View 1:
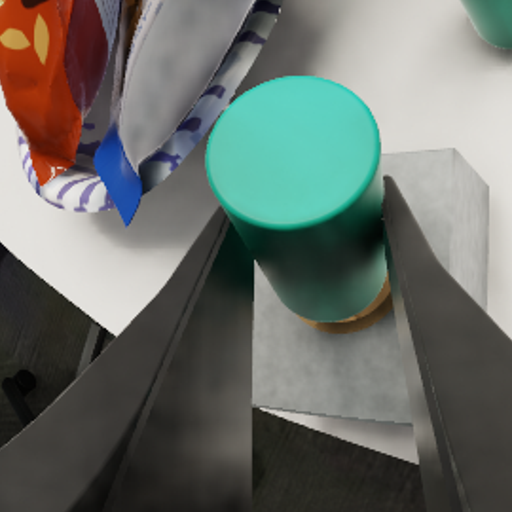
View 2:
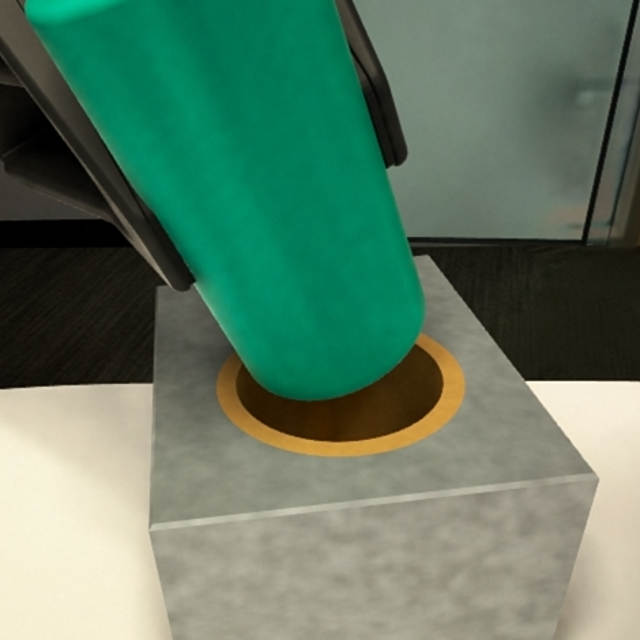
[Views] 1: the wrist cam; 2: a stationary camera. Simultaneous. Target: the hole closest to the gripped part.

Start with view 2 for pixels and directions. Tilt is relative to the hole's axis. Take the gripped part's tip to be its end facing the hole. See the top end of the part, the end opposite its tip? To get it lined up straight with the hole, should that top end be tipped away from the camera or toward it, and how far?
Away from the camera, 16 degrees.
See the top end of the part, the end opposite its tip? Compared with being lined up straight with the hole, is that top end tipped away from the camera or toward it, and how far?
Toward the camera, 16 degrees.
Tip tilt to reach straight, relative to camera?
16° toward the camera.
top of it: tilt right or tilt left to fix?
right
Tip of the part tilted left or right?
Right
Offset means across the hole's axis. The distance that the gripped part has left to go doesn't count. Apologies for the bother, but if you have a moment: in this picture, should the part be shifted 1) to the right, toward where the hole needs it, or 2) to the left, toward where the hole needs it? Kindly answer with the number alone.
1
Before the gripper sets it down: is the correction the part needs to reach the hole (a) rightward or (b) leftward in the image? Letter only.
a
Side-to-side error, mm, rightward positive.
-0.8 mm
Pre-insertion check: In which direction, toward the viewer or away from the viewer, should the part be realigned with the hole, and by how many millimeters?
Toward the viewer, 2.7 mm
